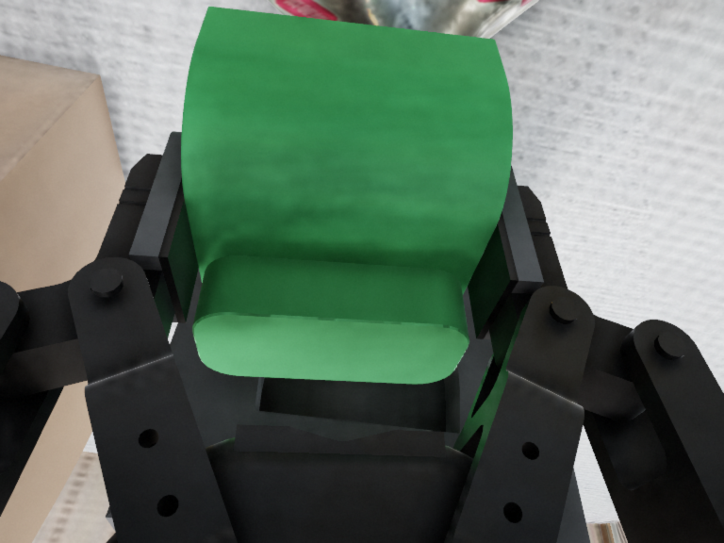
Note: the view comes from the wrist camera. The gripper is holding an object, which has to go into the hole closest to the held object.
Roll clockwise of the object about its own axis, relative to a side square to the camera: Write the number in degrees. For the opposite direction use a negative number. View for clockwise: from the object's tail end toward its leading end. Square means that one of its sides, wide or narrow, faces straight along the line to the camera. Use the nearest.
-4
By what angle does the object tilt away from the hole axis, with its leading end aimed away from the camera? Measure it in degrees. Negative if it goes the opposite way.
5
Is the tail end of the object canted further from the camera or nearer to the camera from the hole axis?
Nearer
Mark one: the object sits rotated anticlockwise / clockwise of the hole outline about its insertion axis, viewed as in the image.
anticlockwise
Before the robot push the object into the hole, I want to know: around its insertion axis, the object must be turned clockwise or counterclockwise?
Clockwise
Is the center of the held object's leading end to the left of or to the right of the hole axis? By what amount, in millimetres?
13 mm left
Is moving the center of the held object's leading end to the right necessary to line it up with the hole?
Yes
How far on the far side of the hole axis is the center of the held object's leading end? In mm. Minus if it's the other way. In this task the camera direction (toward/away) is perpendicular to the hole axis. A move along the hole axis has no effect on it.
-6
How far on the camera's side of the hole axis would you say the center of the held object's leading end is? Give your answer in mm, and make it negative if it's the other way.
6
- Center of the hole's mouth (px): [363, 345]
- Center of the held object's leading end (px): [330, 292]
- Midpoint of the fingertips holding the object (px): [341, 179]
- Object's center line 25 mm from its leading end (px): [338, 233]
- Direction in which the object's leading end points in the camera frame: [-0.12, 0.60, 0.79]
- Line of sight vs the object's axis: 35 degrees
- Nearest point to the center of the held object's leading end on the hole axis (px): [376, 285]
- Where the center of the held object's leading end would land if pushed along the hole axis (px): [322, 353]
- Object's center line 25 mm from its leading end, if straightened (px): [339, 226]
